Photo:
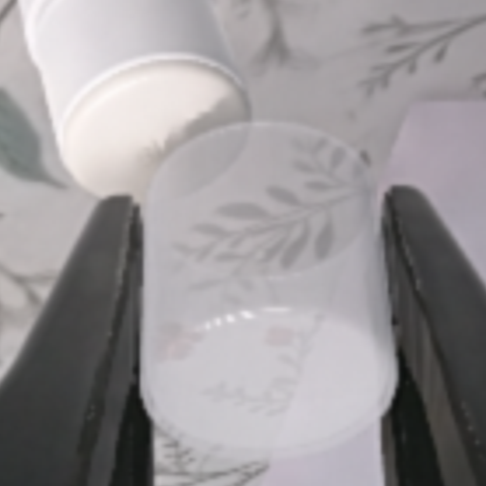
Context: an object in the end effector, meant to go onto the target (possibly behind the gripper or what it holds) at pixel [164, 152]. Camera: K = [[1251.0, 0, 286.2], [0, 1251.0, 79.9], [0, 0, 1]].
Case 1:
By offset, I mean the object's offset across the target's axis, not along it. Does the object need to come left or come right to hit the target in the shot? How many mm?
Left, 8.7 mm

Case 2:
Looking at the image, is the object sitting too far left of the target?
No

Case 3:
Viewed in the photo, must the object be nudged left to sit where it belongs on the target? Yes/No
Yes

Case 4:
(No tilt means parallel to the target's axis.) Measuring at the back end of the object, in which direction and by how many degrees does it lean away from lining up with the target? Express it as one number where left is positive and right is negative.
+13°

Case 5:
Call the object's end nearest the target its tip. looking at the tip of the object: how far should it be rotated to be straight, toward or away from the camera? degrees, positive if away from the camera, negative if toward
-5°
